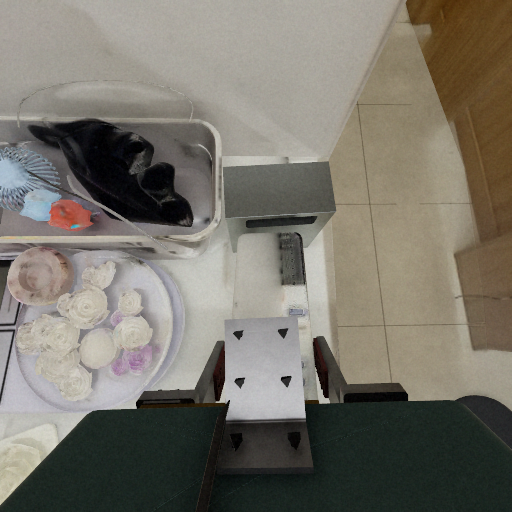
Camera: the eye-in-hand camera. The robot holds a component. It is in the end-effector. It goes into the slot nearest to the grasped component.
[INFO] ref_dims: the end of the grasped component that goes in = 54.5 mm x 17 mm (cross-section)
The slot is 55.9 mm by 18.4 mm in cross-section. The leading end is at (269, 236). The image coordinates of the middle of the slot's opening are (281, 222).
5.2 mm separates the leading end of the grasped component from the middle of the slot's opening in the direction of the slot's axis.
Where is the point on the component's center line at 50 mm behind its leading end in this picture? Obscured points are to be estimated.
(270, 290)
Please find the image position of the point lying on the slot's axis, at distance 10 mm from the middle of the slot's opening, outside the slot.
(282, 234)
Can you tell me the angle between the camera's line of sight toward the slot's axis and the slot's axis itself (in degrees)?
70°
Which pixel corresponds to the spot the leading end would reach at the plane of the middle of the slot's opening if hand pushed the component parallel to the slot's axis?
(269, 231)
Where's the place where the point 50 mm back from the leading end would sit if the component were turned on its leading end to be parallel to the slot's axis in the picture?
(275, 295)
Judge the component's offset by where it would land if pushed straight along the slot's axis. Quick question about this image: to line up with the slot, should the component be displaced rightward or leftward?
It should be displaced rightward.
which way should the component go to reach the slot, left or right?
right
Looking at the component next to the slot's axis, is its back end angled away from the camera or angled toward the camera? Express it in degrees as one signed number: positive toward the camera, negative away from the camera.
19
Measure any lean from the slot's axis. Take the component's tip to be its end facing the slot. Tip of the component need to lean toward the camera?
Yes
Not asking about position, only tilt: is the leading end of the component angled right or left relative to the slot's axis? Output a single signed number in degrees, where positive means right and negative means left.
3
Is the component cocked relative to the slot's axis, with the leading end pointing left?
no
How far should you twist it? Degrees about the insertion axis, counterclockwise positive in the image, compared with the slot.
-6
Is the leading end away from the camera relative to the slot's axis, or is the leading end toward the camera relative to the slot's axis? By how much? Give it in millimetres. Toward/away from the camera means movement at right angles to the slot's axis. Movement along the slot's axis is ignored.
Unclear from this view: probably between 18.0 mm away and 28.0 mm away. A closer look or another angle would help.
